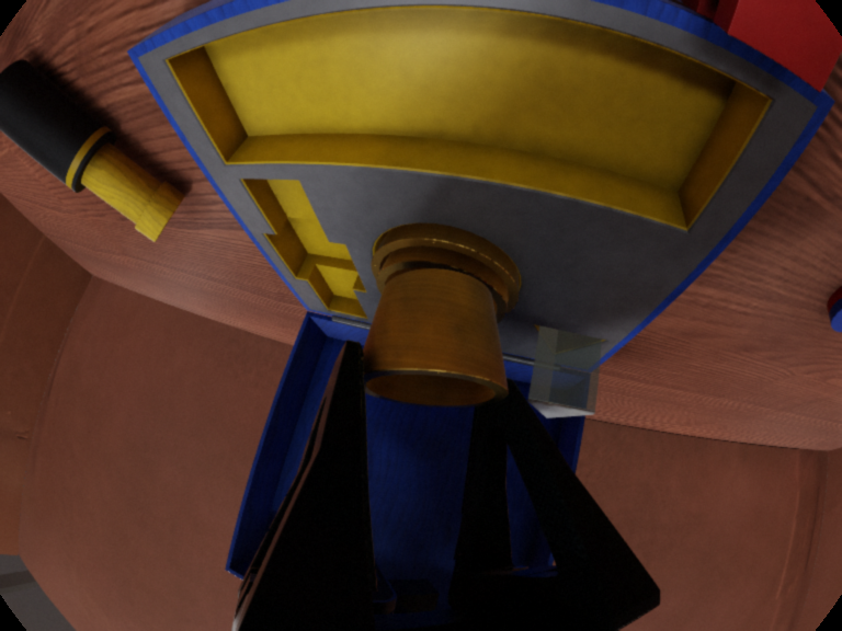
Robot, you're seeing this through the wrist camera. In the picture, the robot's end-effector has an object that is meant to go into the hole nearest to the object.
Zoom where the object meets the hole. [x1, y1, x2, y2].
[280, 120, 650, 490]
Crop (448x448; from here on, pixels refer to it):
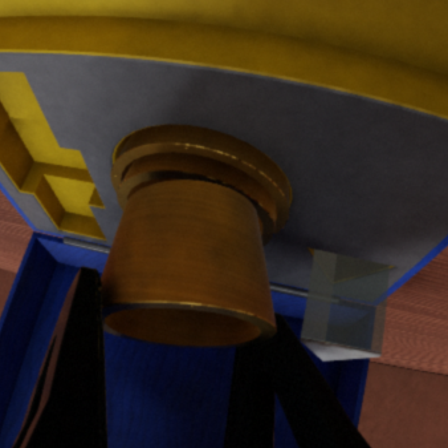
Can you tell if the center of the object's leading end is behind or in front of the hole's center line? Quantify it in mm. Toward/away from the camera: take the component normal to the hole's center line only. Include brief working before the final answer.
Leading end at (191, 215), hole at (194, 218)
Gap along the axis ≈ 9.2 mm
Pushed straight in, it lands at (199, 185)
Its miss has a component of 32.9 px toward the viewer
Scale that way ≈ 1.65 px/mm
Offset = 32.9 / 1.65 = 19.9 mm
=> 19.9 mm in front
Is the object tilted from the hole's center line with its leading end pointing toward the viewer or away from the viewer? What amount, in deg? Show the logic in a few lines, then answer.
If it were straight, the object would be seen about 63° from end-on
It's seen about 61° from end-on
Its rear end leans 63 - 61 = 2° toward the viewer, so its leading end points away from the viewer
=> 2 degrees away
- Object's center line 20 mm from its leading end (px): (185, 289)
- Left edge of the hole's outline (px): (127, 200)
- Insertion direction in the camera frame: [0.26, -0.88, 0.39]
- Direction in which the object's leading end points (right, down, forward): [0.09, -0.90, 0.43]
